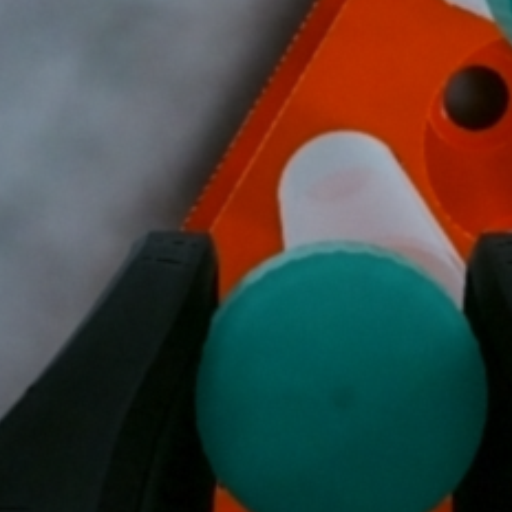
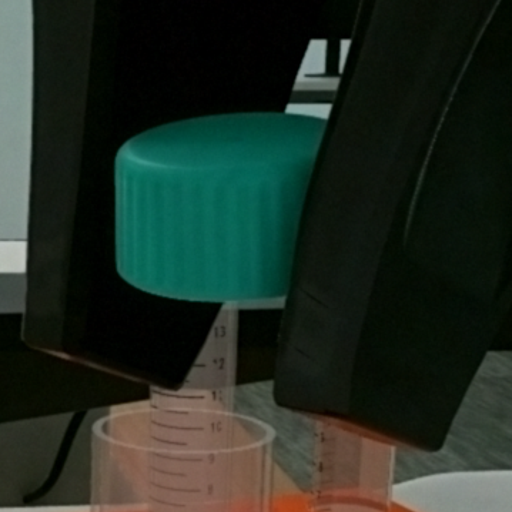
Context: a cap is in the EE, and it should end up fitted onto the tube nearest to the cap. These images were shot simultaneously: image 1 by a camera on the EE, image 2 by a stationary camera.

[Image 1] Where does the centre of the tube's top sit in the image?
[392, 330]
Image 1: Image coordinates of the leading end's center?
[338, 380]
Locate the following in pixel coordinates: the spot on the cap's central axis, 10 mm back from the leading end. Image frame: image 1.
[342, 397]
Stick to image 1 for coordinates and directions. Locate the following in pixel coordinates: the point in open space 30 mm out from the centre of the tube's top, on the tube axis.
[437, 454]
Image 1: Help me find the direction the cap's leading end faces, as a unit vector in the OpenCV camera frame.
[-0.08, 0.05, 1.00]
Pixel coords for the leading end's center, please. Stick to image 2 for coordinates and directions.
[239, 260]
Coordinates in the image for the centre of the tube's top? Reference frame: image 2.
[183, 429]
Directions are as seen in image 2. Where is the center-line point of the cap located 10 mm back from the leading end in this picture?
[235, 146]
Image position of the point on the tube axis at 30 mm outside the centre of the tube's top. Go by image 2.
[194, 96]
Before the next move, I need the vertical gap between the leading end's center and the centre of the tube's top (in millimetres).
16.3
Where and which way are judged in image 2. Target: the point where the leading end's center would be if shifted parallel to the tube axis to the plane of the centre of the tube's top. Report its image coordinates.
[231, 441]
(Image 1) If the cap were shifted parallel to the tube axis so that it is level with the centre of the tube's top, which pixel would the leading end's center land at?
[325, 321]
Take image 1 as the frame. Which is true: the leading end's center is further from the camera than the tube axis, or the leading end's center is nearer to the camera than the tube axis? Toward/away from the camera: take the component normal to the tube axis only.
nearer
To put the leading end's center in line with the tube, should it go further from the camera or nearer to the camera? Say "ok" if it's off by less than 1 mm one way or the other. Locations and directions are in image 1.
further
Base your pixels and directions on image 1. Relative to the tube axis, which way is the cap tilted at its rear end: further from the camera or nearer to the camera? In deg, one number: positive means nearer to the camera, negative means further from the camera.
11.3
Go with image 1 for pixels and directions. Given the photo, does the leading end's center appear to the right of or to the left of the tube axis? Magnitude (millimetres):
5.3 mm left
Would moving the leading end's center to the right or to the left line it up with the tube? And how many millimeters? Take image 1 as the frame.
5.3 mm right
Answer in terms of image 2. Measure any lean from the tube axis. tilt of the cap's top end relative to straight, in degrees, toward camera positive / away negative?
+10.5°
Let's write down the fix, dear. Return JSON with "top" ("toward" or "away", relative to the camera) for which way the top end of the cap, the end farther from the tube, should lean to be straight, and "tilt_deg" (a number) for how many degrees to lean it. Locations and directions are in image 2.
{"top": "away", "tilt_deg": 10.5}
